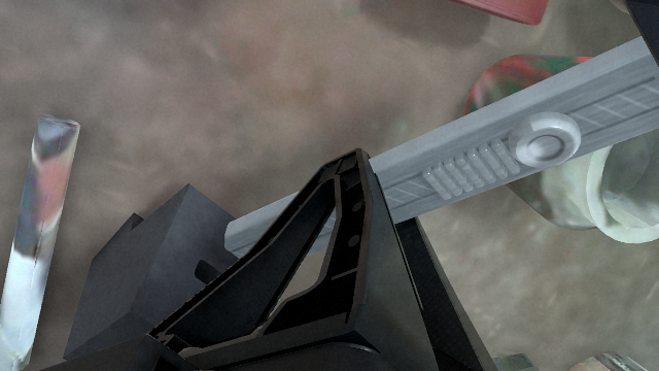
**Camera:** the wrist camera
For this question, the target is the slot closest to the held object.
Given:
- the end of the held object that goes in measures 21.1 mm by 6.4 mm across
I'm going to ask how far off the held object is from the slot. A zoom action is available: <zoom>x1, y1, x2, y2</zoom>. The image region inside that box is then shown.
<zoom>60, 41, 390, 371</zoom>
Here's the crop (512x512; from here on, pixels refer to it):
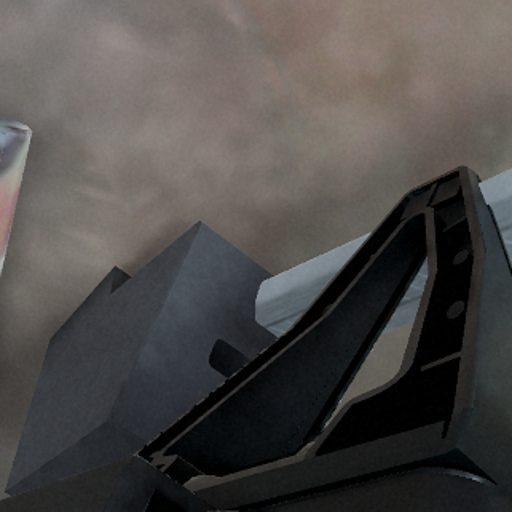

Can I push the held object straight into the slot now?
Not yet. Swing the held object's rear end 9 deg up in the image, pivoting on its leading end. Roll it 5 deg clockwise, as seen from its rear end. Shift the held object 6.5 mm down in the image and 4.7 mm toward the camera. Then guide it straight in.

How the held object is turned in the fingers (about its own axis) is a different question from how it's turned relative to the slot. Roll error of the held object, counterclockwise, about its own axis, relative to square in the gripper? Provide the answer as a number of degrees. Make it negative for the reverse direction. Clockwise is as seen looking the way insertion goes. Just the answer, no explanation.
+5
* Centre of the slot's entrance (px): (254, 378)
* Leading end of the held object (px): (278, 325)
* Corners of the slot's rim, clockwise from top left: (217, 336), (297, 391), (290, 420), (206, 364)
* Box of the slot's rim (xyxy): [206, 336, 297, 420]
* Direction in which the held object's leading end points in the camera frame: [-0.77, 0.34, 0.53]
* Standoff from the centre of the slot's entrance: 9.2 mm
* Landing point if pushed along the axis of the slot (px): (250, 344)
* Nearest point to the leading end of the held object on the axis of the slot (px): (281, 360)
